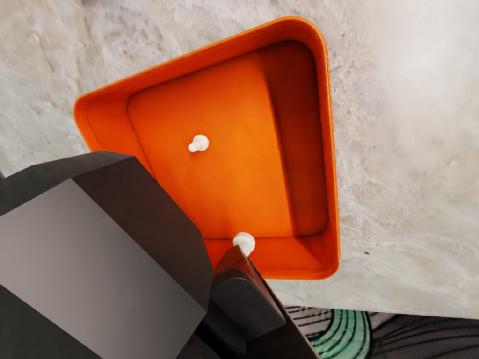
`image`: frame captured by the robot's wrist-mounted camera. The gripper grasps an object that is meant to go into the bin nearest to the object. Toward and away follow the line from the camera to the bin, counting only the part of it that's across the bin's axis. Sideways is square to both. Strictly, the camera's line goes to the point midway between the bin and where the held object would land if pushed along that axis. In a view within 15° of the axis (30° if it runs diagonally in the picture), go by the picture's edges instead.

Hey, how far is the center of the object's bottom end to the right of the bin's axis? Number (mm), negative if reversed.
43
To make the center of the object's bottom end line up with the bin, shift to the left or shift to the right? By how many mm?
Left, 43 mm
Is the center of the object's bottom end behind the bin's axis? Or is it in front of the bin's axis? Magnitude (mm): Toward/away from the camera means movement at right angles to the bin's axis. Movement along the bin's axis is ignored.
Behind, 23 mm
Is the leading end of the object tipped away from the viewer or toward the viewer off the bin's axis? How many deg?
Toward, 5°
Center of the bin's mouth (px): [206, 195]
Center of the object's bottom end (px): [245, 239]
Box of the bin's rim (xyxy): [64, 3, 340, 281]
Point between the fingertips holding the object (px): [239, 254]
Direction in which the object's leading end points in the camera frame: [0.30, -0.47, 0.83]
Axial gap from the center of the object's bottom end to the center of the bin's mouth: 1 mm
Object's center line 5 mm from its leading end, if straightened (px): [243, 244]
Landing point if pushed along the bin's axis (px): [245, 239]
